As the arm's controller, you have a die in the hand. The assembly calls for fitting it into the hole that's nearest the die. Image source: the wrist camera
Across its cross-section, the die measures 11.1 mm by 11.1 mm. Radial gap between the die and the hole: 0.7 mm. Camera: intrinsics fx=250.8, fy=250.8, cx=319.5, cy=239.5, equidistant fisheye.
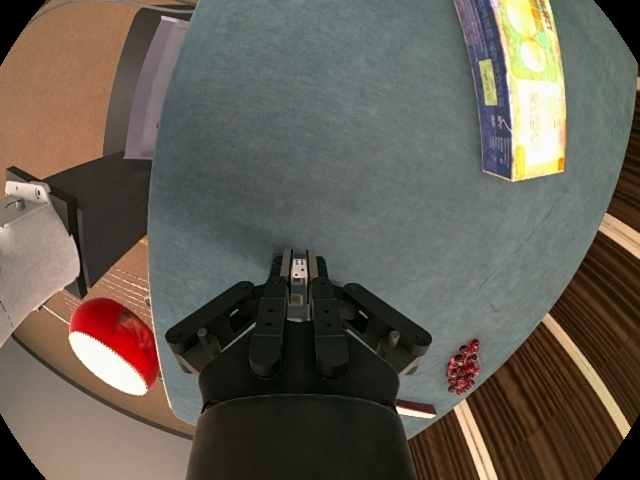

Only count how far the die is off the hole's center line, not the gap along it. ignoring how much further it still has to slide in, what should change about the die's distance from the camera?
make it closer
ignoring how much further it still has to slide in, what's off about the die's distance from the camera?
it's too far
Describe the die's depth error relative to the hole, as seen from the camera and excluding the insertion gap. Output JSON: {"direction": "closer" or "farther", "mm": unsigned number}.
{"direction": "farther", "mm": 6}
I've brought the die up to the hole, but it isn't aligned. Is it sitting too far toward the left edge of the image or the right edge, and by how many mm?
The right edge, 4 mm
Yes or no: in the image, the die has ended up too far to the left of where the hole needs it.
No
